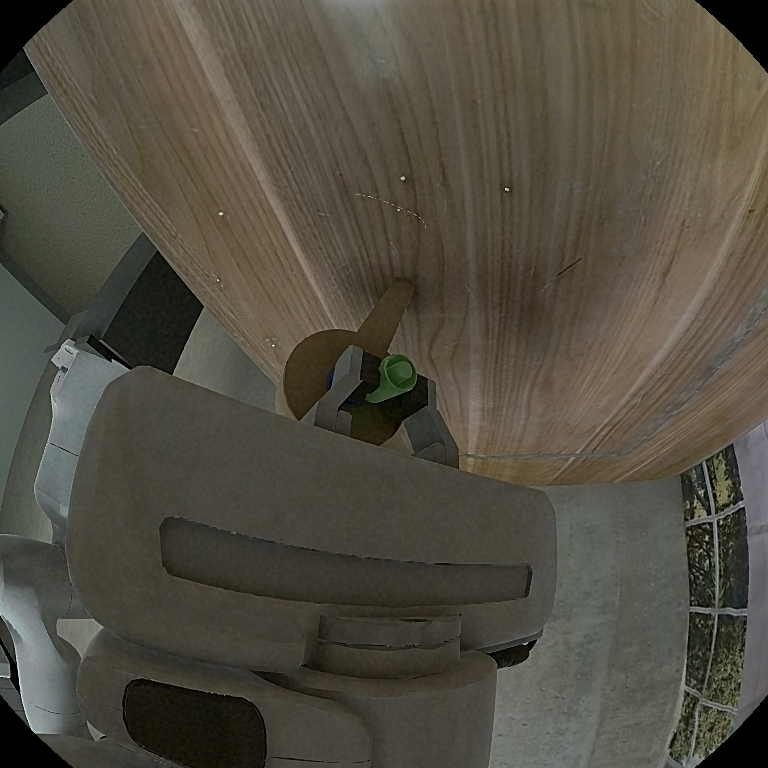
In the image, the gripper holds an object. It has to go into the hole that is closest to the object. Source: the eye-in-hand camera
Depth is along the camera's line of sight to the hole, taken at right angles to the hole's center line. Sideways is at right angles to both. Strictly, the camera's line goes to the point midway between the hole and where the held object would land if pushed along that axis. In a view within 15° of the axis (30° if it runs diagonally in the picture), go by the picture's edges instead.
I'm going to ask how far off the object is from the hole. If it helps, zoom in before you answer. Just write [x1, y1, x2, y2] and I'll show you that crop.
[310, 340, 420, 450]
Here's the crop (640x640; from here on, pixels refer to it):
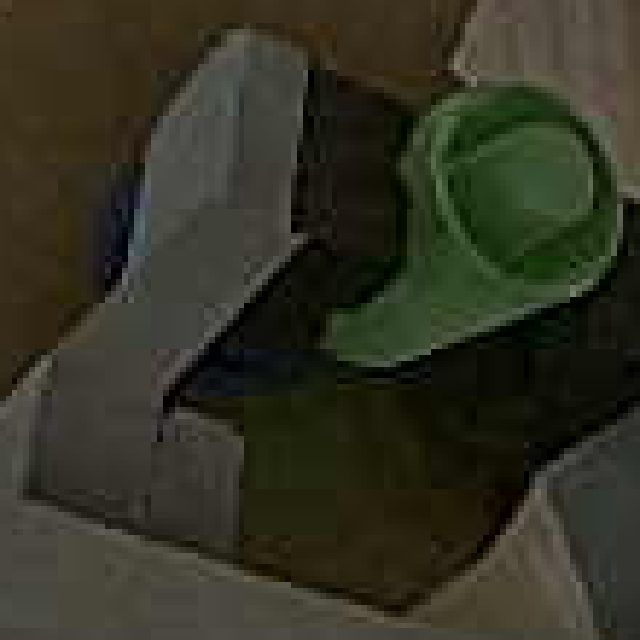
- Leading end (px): (363, 275)
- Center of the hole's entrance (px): (228, 265)
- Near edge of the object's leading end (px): (309, 336)
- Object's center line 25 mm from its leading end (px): (540, 180)
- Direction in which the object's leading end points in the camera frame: [-0.54, 0.29, 0.79]
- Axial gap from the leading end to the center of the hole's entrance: 6 mm
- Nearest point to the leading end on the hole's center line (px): (254, 235)
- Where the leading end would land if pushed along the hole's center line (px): (334, 303)
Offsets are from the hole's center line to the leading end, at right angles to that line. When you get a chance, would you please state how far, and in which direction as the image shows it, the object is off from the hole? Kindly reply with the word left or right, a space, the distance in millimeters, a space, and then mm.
right 9 mm
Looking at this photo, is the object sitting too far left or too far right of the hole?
It's sitting too far right.
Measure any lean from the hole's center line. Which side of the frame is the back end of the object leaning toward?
Right
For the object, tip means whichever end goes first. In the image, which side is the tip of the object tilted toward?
Left
